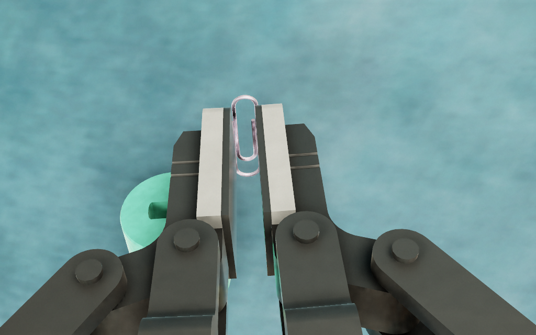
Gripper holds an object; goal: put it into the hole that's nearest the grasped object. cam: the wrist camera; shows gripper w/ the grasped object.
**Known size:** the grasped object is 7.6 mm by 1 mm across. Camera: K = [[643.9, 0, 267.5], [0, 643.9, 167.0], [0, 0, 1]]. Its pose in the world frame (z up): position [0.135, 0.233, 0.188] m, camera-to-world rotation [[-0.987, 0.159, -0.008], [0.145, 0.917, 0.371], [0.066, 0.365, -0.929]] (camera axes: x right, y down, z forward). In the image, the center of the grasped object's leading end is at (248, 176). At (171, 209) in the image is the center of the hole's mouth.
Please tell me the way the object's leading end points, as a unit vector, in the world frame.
[0.07, 0.90, -0.43]
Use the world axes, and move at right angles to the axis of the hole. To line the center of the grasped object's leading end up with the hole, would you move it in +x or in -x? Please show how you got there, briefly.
Move right ≈ -21.7 mm, along [-1.00, 0.06, -0.07]
Move away from the camera ≈ -7.0 mm, along [0.03, -0.43, -0.90]
x: -21.7 × -1.0 + -7.0 × 0.03 = 21.5 mm
=> +x
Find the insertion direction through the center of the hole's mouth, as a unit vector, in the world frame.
[0.08, 0.90, -0.43]
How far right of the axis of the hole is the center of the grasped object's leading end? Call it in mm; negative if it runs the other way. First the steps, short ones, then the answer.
Leading end at (248, 176), hole at (171, 209)
Gap along the axis ≈ 1.4 mm
Pushed straight in, it lands at (249, 179)
Its miss has a component of 80.5 px right
Scale that way ≈ 3.71 px/mm
Offset = 80.5 / 3.71 = 21.7 mm
=> +21.7
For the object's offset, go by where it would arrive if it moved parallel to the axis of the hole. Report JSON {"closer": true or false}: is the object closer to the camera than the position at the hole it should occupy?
{"closer": false}
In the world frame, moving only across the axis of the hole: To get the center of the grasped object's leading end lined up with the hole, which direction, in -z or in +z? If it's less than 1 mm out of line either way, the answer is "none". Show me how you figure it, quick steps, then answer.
Move right ≈ -21.7 mm, along [-1.00, 0.06, -0.07]
Move away from the camera ≈ -7.0 mm, along [0.03, -0.43, -0.90]
z: -21.7 × -0.07 + -7.0 × -0.9 = 7.8 mm
=> +z
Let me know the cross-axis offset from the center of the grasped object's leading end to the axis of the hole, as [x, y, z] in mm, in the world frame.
[21.4, 1.7, 7.7]
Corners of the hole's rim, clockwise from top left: (148, 202), (195, 199), (195, 216), (147, 219)
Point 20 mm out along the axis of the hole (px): (161, 156)
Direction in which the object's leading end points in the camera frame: [0.04, 0.68, 0.73]
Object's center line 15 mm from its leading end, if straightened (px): (246, 136)
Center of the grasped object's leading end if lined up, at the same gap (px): (171, 205)
